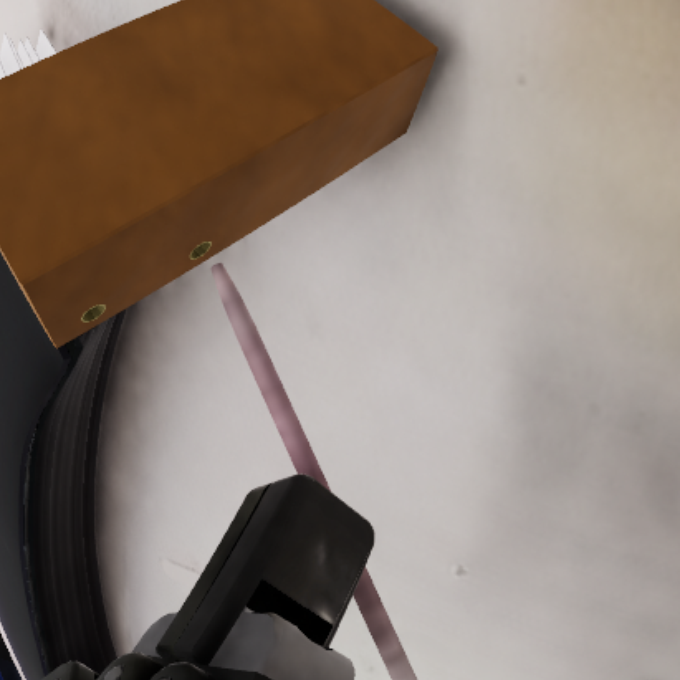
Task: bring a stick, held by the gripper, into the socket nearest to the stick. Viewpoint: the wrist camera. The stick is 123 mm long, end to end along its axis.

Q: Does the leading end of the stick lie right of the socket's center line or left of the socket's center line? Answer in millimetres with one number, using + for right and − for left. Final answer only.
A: 0.6
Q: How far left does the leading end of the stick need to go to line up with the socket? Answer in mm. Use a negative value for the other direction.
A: 0.6
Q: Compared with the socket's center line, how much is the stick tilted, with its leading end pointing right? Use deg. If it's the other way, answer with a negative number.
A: 14
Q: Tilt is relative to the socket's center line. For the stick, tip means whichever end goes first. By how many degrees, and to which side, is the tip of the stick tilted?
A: 14° to the right
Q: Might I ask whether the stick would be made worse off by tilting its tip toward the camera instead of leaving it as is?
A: Yes
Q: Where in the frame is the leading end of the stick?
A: [216, 265]
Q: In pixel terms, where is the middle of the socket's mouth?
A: [200, 250]
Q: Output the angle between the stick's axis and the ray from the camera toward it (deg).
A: 72°
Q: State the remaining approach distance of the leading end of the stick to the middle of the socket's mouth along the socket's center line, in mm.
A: 5.0 mm
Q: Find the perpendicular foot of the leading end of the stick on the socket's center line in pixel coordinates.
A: [214, 267]
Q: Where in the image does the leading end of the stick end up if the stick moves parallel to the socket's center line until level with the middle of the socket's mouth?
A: [202, 248]
